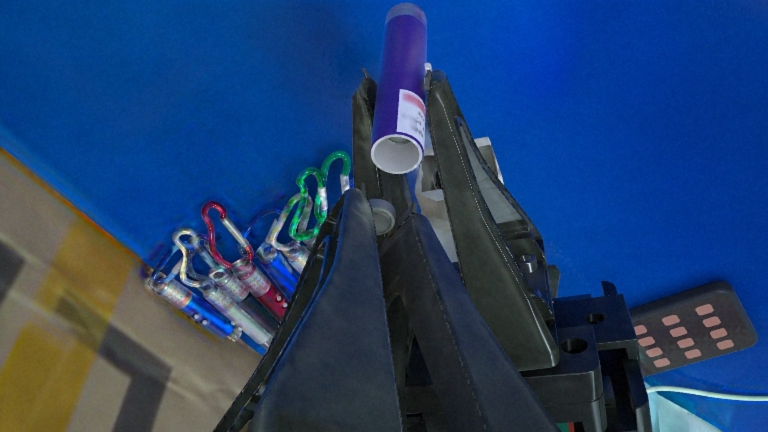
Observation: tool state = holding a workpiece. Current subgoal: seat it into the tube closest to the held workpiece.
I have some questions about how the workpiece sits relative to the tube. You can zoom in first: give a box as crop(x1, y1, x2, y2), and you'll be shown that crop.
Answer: crop(300, 110, 440, 250)
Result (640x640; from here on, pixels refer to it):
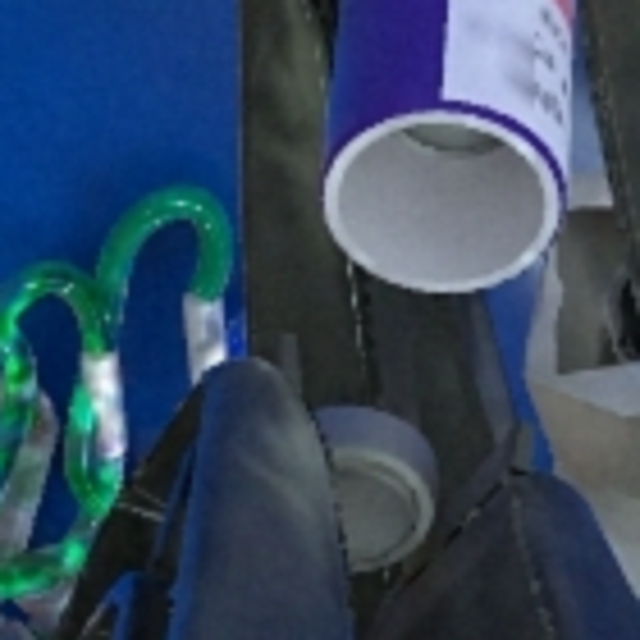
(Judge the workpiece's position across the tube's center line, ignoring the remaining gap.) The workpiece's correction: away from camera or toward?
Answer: Toward the camera.
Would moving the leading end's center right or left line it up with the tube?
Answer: right
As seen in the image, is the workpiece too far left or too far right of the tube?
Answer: Too far left
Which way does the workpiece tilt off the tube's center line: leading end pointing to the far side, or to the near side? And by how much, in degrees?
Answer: 3° to the far side
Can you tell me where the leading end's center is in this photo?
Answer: (347, 469)
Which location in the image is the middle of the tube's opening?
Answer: (441, 202)
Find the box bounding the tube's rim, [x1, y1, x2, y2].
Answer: [337, 121, 546, 281]
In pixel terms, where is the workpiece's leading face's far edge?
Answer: (343, 535)
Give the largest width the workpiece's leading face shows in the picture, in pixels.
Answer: 180
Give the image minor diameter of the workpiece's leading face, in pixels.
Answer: 133
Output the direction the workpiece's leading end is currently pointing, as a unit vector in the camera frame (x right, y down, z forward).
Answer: [-0.01, -0.68, 0.74]
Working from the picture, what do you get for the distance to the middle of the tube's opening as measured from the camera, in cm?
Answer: 16.3 cm
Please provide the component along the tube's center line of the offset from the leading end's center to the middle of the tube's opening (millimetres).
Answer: 16.7
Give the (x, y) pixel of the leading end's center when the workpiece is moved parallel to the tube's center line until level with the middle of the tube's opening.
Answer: (364, 243)
